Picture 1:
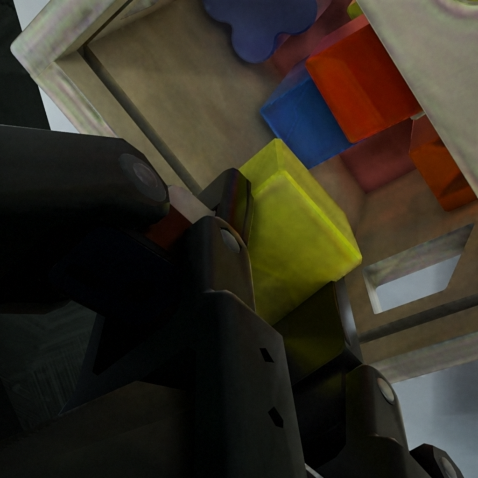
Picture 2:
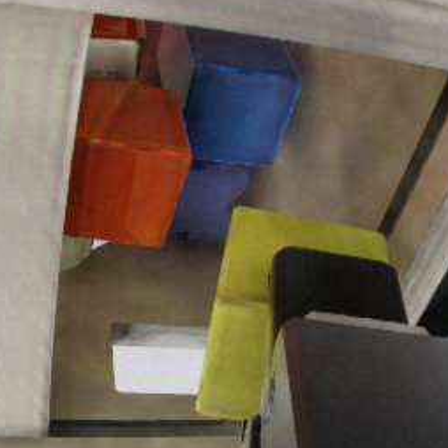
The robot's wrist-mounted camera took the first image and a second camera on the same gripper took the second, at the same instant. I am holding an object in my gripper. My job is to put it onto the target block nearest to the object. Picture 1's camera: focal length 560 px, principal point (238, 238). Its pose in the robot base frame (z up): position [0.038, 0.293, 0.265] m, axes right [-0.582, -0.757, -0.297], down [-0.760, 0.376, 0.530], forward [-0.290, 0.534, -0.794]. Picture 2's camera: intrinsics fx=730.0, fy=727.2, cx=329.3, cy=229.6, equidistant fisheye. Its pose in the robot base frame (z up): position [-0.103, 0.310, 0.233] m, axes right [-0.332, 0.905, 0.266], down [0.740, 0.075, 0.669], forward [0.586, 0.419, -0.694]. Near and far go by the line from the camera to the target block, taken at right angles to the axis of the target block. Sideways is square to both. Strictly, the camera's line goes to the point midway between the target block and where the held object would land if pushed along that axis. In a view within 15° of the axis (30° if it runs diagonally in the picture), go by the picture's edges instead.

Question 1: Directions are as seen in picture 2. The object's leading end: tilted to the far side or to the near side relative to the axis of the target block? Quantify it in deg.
far side, 11.3 degrees

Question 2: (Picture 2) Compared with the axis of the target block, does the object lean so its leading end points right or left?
right

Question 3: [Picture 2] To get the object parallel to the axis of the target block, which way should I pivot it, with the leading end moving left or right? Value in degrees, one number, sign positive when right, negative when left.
-13.7

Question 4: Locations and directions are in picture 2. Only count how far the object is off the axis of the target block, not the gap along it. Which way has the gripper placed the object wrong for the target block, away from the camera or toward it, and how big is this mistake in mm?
Toward the camera, 1 mm.

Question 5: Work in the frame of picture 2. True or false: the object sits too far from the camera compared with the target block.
False

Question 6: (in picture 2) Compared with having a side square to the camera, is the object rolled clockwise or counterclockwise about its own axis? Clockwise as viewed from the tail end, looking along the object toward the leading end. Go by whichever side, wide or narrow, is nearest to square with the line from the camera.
clockwise

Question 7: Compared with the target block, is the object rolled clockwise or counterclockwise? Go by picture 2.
counterclockwise

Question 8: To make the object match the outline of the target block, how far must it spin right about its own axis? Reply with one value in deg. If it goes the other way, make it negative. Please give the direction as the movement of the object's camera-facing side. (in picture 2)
5.4
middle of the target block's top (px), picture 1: (312, 124)
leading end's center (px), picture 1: (271, 210)
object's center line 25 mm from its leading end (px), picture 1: (273, 250)
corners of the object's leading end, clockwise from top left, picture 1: (194, 204), (277, 134), (348, 215), (265, 277)
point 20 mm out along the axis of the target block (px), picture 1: (300, 146)
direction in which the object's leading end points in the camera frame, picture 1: [0.03, -0.43, 0.90]
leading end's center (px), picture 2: (295, 276)
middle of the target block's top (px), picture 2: (237, 119)
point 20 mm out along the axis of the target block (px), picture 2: (251, 165)
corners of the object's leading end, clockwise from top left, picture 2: (234, 201), (386, 232), (347, 340), (212, 316)
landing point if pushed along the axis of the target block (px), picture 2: (242, 114)
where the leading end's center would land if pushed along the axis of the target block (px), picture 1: (312, 129)

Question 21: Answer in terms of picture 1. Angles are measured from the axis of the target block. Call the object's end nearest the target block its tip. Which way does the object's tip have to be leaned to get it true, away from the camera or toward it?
Toward

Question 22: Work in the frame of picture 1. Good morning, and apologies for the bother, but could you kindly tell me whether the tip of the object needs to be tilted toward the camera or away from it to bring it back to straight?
Toward
